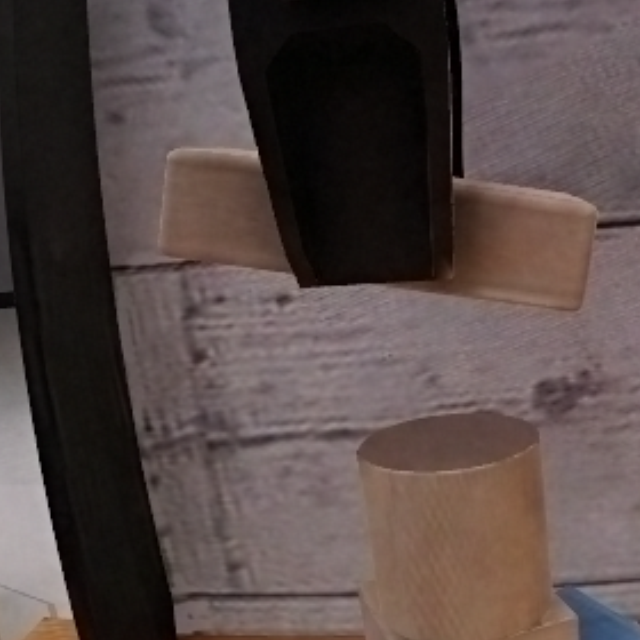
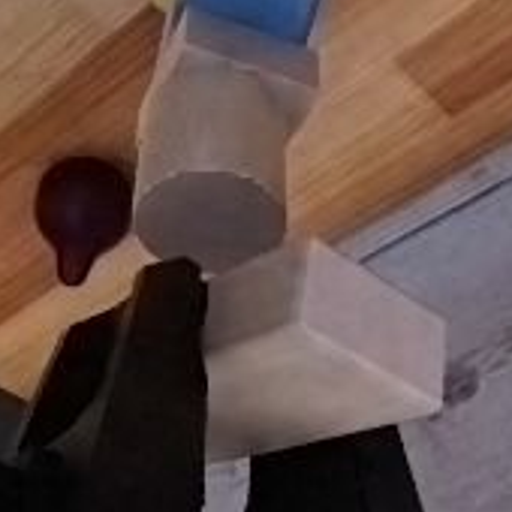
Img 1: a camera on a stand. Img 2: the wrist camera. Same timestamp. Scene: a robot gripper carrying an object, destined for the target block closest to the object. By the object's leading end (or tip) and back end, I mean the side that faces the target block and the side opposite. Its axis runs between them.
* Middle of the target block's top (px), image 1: (448,438)
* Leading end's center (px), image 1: (374,271)
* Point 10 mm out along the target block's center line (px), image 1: (441,378)
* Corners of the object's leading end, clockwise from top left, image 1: (154,257), (208,236), (561,284), (583,315)
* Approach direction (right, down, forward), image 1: [0.09, 0.98, 0.17]
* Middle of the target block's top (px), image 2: (209,225)
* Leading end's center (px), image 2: (242,326)
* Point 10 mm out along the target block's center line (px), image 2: (207,266)
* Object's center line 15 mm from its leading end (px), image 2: (227,413)
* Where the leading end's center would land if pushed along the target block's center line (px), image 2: (245,205)
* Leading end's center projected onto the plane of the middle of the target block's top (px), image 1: (394,441)
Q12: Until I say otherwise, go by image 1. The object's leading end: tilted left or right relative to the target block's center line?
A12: Left
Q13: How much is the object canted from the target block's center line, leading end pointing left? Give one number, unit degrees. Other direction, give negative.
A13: 13
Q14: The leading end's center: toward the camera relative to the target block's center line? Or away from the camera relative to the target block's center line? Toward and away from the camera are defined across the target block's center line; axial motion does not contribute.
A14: Away
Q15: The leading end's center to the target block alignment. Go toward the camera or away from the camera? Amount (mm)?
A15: Toward, 1.9 mm
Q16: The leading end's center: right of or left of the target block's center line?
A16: Left
